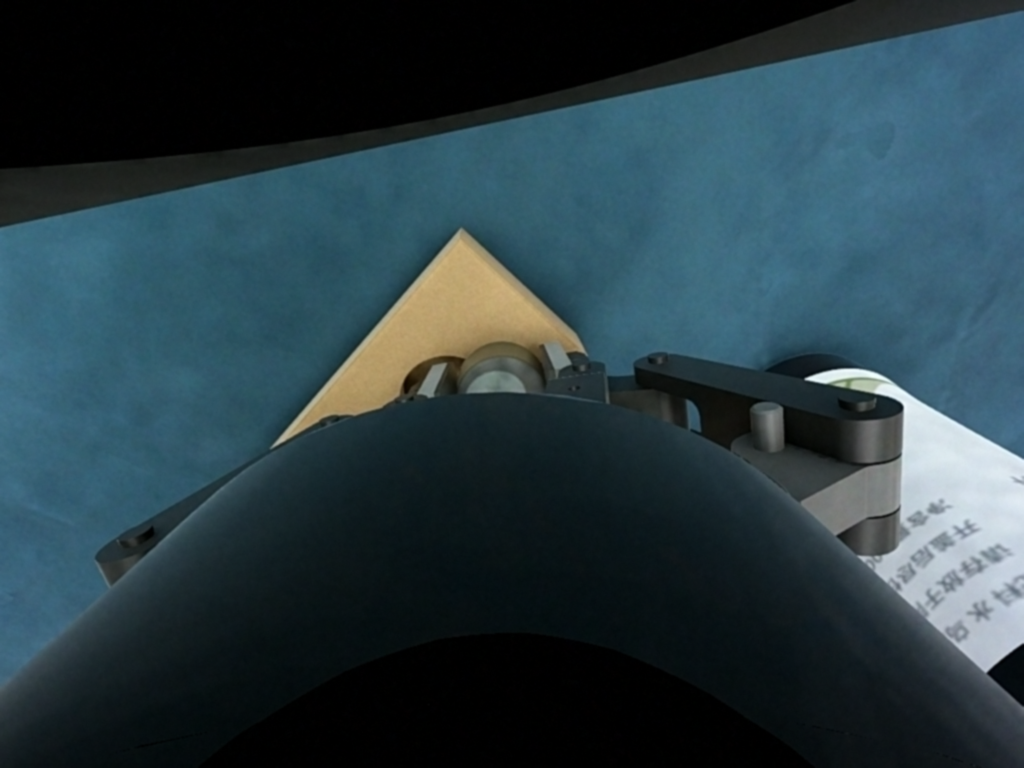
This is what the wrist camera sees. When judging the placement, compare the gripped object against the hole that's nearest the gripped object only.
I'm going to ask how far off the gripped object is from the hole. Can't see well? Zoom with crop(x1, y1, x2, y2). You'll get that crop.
crop(350, 160, 660, 470)
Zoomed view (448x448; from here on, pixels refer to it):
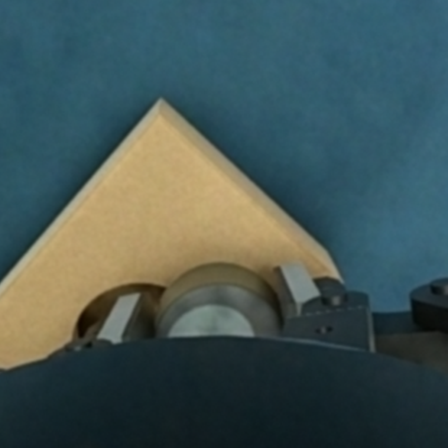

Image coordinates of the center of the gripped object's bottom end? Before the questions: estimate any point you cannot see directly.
(219, 324)

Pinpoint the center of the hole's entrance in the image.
(142, 347)

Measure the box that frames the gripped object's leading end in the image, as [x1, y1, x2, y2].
[155, 261, 284, 384]

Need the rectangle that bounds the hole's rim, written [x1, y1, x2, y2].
[71, 282, 212, 407]

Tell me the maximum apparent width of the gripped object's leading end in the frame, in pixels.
129

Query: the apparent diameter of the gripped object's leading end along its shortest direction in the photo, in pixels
122

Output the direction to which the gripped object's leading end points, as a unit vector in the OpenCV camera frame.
[-0.03, -0.30, 0.95]

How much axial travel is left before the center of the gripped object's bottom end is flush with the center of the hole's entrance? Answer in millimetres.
5.0 mm

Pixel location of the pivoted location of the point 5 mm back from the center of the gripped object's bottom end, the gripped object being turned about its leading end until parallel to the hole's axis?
(220, 333)

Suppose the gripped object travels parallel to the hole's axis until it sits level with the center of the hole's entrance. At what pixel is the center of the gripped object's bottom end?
(219, 316)

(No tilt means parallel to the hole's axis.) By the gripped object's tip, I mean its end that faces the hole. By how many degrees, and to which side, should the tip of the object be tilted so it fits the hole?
2.3° to the left

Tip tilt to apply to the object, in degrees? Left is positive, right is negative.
+2.3°

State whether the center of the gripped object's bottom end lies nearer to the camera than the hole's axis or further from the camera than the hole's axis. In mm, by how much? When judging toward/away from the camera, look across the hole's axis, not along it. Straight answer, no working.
8.9 mm nearer

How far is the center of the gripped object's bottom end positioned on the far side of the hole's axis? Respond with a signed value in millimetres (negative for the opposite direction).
-8.9

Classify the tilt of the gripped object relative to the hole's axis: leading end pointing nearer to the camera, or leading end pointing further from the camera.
further

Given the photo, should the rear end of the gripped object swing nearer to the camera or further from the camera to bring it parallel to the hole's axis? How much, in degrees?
8.1 degrees further
